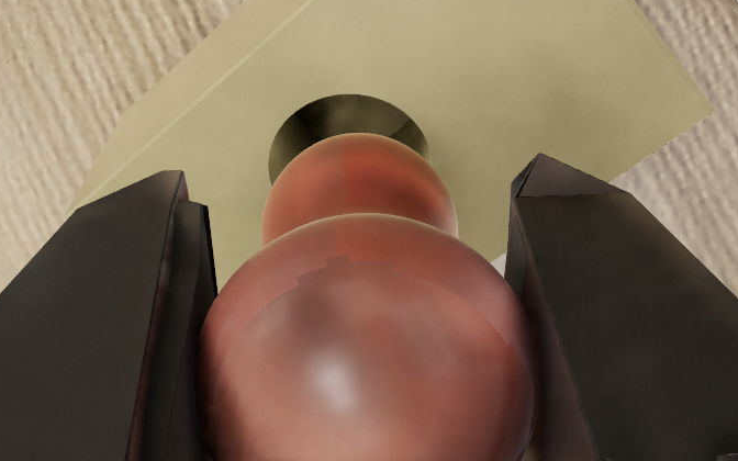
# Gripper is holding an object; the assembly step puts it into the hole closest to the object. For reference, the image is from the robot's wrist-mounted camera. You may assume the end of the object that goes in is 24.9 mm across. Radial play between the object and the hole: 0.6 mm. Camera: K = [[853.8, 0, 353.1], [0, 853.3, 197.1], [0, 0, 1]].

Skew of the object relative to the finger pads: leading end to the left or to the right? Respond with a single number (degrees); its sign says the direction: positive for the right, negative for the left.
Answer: 1.6
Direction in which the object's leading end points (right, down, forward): [-0.01, -0.26, 0.97]
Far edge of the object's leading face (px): (356, 301)
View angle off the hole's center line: 29.0°
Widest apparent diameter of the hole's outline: 164 px
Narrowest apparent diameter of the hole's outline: 143 px
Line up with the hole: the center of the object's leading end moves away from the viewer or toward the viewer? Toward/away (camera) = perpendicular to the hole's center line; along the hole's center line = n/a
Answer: Away
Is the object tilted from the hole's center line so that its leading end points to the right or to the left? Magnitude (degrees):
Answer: Left, 0.9°
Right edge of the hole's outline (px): (431, 171)
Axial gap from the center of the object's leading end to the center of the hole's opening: 22.7 mm
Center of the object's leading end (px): (358, 218)
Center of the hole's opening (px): (350, 169)
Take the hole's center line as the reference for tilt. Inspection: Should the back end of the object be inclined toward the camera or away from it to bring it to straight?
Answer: The back end should be inclined 16.0° away from the camera.
